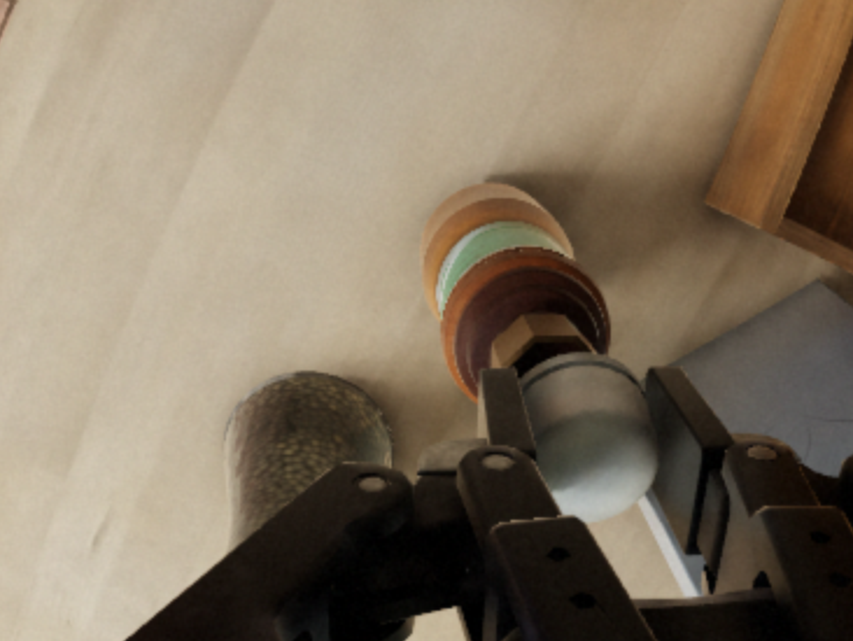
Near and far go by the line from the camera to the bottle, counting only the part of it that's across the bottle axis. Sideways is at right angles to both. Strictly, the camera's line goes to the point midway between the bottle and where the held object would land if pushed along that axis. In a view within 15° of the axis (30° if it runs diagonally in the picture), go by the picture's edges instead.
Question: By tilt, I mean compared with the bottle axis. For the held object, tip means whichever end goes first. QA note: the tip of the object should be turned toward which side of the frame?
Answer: Left

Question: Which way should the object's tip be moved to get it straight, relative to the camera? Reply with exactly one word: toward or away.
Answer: away

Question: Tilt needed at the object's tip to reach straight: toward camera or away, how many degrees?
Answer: Away, 10°

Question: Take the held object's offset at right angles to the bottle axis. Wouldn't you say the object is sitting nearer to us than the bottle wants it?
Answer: No

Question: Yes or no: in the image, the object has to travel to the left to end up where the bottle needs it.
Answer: Yes
